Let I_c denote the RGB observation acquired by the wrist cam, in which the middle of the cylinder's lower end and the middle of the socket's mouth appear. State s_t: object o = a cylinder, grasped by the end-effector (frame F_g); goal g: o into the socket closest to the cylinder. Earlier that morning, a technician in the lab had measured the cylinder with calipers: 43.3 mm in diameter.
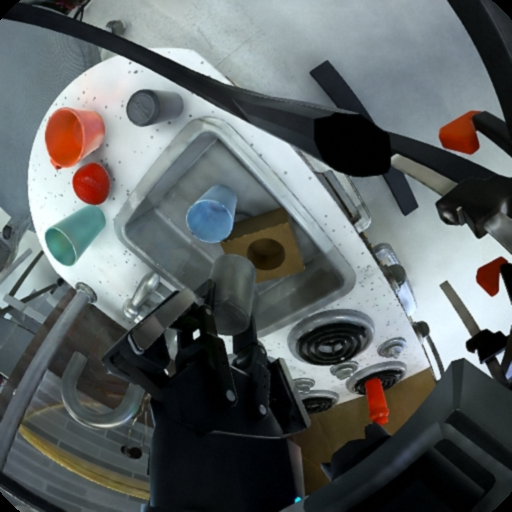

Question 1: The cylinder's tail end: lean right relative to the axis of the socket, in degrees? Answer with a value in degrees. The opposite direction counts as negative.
0
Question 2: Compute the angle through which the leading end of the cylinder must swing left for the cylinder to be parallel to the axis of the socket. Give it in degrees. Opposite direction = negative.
0
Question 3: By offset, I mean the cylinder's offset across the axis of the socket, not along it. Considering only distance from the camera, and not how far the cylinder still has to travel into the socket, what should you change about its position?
Move it farther from the camera
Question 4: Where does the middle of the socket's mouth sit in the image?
(265, 255)
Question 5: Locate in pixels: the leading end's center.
(234, 271)
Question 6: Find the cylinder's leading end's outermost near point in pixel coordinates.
(235, 253)
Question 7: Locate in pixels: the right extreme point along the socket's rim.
(285, 257)
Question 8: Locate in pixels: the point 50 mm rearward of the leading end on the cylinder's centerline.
(225, 310)
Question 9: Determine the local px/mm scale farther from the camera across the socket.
0.7
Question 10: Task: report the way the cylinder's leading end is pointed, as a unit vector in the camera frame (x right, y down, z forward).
[0.08, -0.58, 0.81]
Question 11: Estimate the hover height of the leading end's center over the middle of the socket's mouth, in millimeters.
52.5 mm
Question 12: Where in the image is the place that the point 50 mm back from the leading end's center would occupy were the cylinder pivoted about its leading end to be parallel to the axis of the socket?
(225, 310)
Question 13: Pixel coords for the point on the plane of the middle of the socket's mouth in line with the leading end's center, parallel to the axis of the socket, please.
(240, 243)
